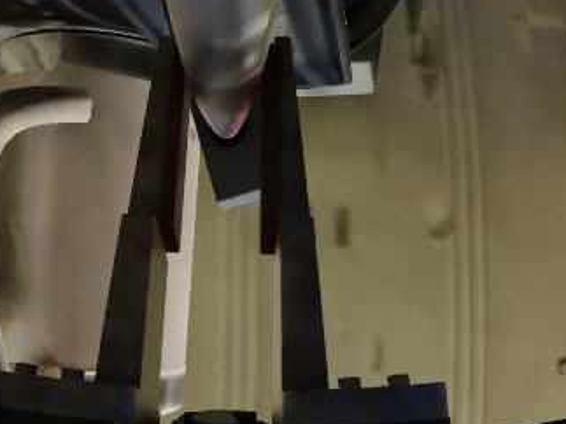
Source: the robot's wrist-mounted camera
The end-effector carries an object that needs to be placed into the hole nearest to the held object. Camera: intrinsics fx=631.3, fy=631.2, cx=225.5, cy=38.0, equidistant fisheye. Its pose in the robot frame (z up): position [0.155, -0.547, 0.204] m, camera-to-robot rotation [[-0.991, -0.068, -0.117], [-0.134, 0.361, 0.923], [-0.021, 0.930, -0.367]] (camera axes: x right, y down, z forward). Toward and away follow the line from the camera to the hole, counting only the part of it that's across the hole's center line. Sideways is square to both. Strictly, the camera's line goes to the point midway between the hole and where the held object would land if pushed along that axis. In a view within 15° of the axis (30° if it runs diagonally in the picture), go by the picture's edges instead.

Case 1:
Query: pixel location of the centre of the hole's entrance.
(227, 126)
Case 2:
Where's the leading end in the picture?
(226, 125)
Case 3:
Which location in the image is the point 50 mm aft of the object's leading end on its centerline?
(223, 67)
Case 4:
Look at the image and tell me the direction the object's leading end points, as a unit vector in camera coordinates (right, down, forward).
[0.01, 0.39, 0.92]
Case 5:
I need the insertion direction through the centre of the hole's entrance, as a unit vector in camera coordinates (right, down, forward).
[0.13, 0.37, 0.92]
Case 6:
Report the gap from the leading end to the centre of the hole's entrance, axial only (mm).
3.0 mm
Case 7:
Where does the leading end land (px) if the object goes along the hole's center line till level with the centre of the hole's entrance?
(227, 127)
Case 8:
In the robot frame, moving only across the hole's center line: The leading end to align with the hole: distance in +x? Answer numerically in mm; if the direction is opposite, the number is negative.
0.0
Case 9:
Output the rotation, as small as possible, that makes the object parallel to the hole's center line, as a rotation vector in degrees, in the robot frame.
[-2, 0, 7]
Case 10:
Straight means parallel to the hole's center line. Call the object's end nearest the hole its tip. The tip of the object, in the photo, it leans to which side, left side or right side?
left
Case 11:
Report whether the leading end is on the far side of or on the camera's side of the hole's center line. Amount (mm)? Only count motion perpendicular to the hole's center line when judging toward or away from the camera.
Camera's side, 0.4 mm
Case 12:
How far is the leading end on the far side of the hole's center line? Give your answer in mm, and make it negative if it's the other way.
-0.4
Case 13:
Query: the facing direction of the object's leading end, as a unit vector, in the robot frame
[-0.15, 0.99, 0.03]
